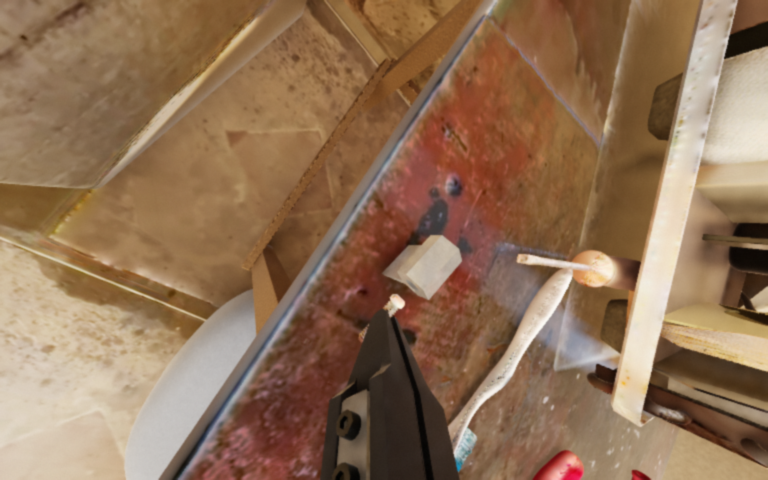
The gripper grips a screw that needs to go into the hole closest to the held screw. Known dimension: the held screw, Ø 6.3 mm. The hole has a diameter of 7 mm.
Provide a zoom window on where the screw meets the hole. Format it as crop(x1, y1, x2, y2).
crop(360, 270, 460, 370)
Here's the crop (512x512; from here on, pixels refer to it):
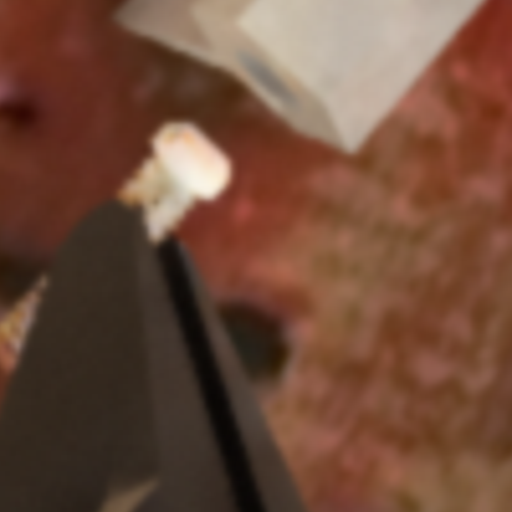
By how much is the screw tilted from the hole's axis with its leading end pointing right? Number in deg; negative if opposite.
0.1
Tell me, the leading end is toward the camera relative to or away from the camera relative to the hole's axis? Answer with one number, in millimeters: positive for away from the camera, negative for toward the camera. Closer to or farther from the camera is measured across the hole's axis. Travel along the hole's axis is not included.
-2.5
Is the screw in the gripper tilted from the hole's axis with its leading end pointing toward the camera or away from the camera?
toward
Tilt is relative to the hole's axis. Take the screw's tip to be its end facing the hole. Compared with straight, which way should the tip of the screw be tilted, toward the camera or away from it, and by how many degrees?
Away from the camera, 16.4°
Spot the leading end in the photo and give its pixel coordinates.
(207, 141)
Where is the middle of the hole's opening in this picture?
(268, 80)
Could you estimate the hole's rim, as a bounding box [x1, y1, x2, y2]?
[235, 49, 301, 110]
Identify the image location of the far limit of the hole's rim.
(262, 86)
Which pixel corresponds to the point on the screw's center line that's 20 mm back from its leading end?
(38, 329)
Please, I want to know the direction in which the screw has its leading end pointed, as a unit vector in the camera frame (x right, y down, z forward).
[0.67, -0.75, -0.01]
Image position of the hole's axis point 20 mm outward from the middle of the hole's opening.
(100, 267)
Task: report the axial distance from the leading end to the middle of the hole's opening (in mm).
7.4 mm
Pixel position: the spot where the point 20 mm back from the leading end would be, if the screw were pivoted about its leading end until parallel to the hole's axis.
(29, 340)
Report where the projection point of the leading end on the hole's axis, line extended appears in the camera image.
(207, 147)
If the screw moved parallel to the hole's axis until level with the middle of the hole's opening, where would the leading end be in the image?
(269, 72)
